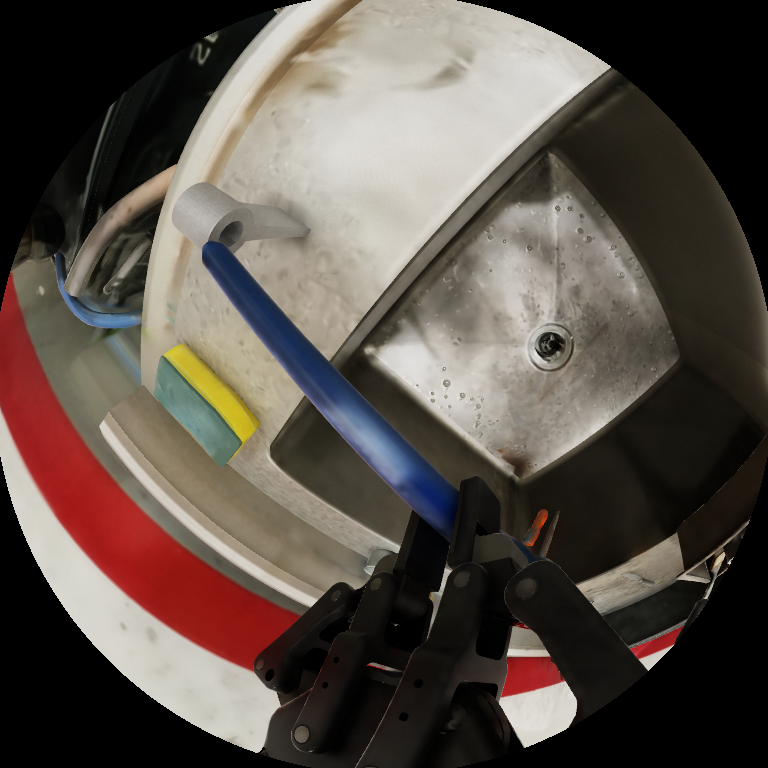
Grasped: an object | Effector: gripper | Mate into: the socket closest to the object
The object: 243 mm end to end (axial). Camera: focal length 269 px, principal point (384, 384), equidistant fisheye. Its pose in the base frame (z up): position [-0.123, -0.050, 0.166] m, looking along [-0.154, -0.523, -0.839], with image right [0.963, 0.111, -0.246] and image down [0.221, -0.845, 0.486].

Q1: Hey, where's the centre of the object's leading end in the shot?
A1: (208, 246)
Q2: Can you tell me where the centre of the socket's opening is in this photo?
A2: (231, 234)
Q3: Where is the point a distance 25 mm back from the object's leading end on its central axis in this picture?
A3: (246, 294)
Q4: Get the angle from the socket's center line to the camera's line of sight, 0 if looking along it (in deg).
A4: 53°
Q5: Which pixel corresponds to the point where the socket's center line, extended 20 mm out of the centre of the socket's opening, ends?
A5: (264, 260)
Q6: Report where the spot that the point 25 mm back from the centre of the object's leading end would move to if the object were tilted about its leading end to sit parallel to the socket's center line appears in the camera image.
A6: (253, 284)
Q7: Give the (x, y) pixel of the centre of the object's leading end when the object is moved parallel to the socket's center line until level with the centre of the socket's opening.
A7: (204, 243)
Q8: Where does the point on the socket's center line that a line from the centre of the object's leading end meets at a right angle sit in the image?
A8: (234, 237)
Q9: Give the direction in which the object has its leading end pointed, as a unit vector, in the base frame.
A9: [-0.76, 0.65, -0.04]
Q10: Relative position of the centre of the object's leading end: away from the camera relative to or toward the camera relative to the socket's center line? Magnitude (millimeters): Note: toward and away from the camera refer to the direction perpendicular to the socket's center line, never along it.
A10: Toward, 10 mm
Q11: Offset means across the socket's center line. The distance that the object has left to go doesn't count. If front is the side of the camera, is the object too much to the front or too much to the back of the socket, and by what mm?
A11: Too much to the front, 10 mm.
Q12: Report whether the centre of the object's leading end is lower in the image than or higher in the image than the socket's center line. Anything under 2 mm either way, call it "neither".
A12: Lower
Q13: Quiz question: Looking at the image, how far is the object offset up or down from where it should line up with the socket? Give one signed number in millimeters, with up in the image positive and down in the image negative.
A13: -8 mm
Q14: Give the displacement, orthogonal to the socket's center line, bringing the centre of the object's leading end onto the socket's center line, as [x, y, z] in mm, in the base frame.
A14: [1.2, 2.0, -12.7]
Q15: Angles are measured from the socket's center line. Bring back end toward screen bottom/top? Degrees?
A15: Toward screen top, 9°
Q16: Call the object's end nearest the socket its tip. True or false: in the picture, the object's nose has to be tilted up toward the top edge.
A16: False
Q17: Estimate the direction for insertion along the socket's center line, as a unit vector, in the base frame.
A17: [-0.85, 0.52, 0.00]
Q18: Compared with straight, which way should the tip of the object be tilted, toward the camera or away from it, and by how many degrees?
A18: Away from the camera, 3°
